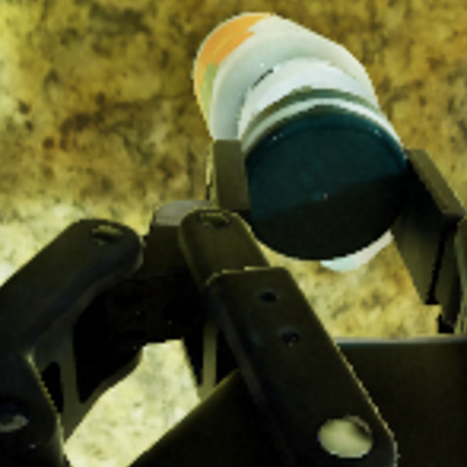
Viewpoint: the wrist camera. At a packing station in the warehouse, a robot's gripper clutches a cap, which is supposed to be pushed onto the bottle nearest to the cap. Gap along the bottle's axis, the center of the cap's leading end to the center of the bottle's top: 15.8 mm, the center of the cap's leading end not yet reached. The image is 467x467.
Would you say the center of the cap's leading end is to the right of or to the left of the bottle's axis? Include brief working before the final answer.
Leading end at (317, 162), bottle at (316, 141)
Gap along the axis ≈ 15.8 mm
Pushed straight on, it lands at (303, 145)
Its miss has a component of 13.4 px to the left
Scale that way ≈ 3.69 px/mm
Offset = 13.4 / 3.69 = 3.6 mm
=> left
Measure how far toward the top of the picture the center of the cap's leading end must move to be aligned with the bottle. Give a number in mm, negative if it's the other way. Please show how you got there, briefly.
Leading end at (317, 162), bottle at (316, 141)
Gap along the axis ≈ 15.8 mm
Pushed straight on, it lands at (303, 145)
Its miss has a component of 3.3 px toward the bottom of the picture
Scale that way ≈ 3.66 px/mm
Offset = 3.3 / 3.66 = 0.9 mm
=> 0.9
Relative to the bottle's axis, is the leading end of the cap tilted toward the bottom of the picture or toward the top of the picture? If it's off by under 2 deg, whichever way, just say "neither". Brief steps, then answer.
Leading end at (317, 162)
10 mm back along its center line: (322, 185)
If it were straight, that would be at (327, 175)
The difference has a component of 10.6 px toward the bottom of the picture
At about 4.14 px/mm, that's 10.6 / 4.14 = 2.6 mm
Its rear end leans asin(2.6 / 10) = 15° that way, so its leading end points toward the top of the picture
=> up
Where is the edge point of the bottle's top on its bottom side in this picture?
(313, 209)
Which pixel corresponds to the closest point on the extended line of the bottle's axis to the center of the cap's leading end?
(331, 158)
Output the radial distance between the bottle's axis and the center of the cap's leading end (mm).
3.7 mm
